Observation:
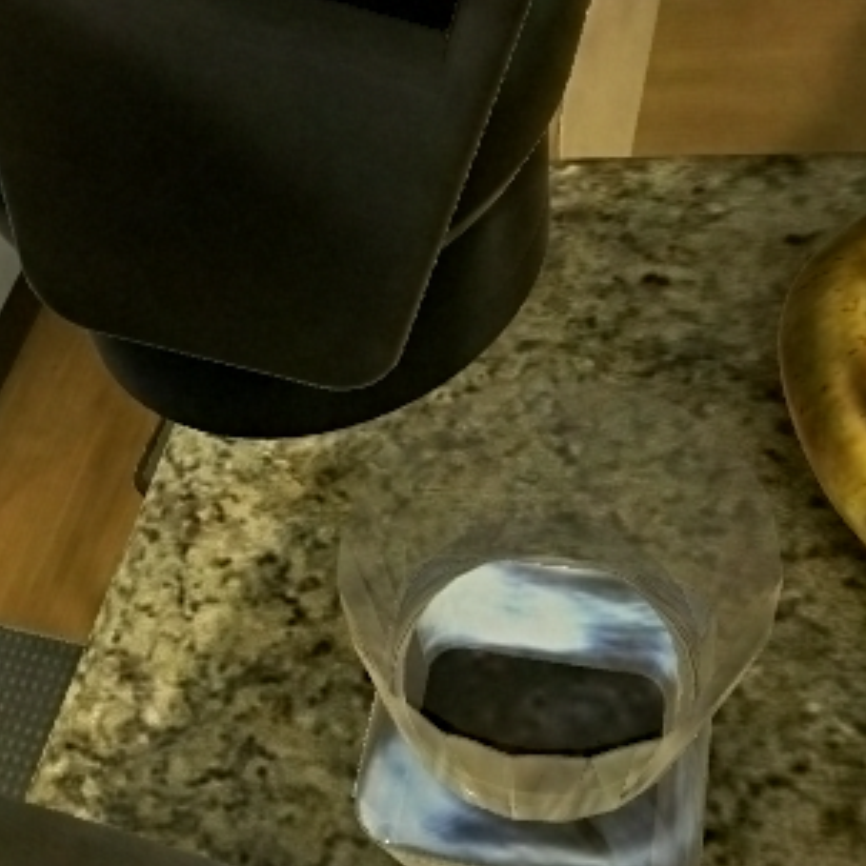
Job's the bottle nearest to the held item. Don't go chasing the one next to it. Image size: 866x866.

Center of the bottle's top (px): (542, 544)
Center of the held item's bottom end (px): (305, 244)
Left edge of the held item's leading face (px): (89, 297)
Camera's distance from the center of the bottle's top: 8.4 cm
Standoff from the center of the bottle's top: 19 mm
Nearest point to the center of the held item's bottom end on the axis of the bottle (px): (549, 437)
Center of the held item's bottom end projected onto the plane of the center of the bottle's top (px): (342, 367)

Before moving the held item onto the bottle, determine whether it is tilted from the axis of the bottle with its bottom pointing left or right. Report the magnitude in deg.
Left, 1.4°

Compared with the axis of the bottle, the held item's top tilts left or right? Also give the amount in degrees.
Right, 1.4°

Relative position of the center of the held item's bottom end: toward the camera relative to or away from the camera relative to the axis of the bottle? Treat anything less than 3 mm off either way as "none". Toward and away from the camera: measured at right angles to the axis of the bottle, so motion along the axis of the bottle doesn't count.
Away

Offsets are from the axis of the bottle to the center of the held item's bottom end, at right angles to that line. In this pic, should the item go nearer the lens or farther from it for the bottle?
Nearer
